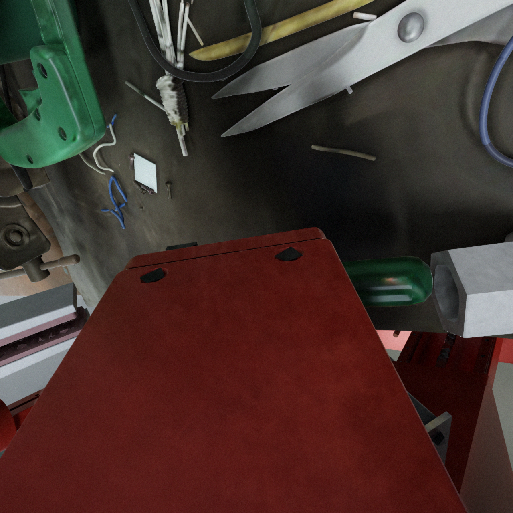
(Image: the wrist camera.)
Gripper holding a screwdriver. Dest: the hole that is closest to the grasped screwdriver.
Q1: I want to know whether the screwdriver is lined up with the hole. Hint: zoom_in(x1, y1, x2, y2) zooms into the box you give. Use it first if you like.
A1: zoom_in(320, 200, 470, 350)
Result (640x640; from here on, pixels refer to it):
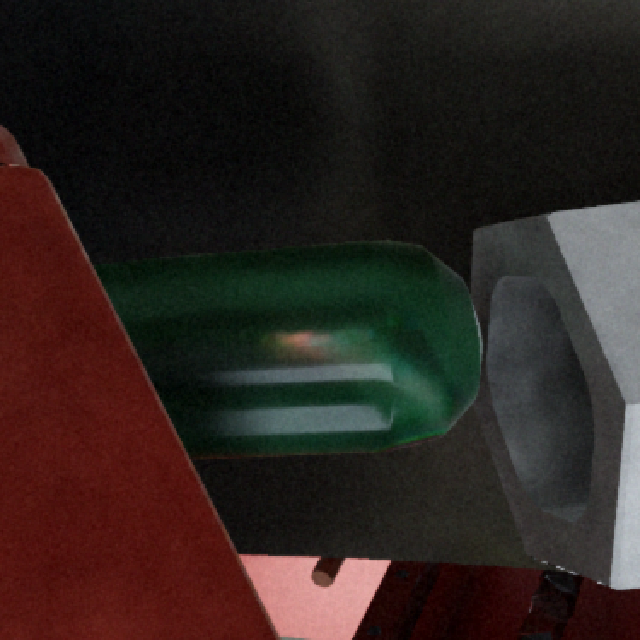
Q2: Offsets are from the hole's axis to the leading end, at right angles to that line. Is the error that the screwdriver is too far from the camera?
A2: Yes
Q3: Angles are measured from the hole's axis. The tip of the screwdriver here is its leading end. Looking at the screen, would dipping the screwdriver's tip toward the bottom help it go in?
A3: No
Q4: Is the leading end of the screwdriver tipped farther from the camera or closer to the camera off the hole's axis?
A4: closer
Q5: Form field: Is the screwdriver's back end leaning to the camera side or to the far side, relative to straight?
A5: The back end leans 5.1° to the far side.
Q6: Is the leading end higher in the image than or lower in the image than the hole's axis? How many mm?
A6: higher, 7.6 mm
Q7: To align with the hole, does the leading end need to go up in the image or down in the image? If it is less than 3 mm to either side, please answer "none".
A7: down
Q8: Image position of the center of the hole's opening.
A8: (536, 395)
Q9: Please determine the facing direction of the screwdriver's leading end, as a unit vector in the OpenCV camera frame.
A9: [0.97, -0.08, -0.23]
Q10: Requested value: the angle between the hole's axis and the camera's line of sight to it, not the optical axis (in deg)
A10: 70.4 deg
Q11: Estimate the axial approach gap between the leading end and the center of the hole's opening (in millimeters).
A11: 4.3 mm
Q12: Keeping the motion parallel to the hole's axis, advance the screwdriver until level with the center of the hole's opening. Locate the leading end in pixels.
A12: (512, 334)
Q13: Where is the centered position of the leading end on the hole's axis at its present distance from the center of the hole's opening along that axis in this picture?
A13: (498, 399)
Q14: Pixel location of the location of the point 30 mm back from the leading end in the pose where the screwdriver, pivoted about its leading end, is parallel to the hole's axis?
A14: (225, 369)
